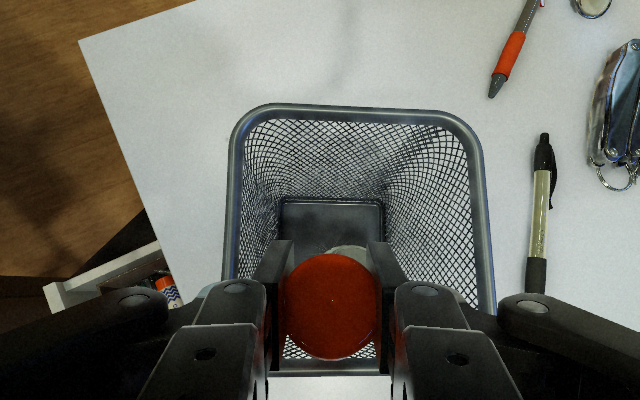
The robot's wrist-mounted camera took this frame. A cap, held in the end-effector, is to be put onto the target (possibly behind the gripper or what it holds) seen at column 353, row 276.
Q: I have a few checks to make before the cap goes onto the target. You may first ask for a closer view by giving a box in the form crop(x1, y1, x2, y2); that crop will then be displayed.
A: crop(170, 150, 410, 390)
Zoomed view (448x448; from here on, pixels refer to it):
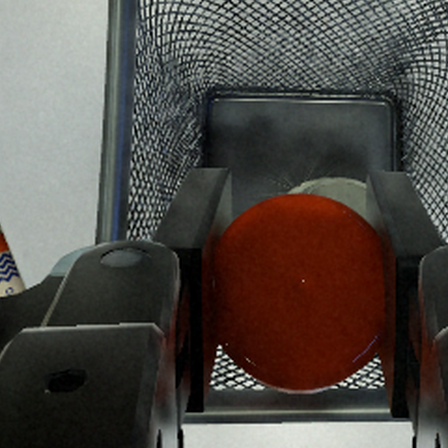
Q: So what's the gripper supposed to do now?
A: Tilt the cap's tail end 5° right and 12° down in the image, pivoting on its leading end. Move the cap 10.8 mm right and 11.7 mm up in the image. Then push it straight on.
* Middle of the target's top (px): [341, 236]
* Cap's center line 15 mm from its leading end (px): [300, 294]
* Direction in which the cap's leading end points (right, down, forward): [0.02, 0.39, 0.92]
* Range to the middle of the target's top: 14.7 cm
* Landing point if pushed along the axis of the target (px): [288, 297]
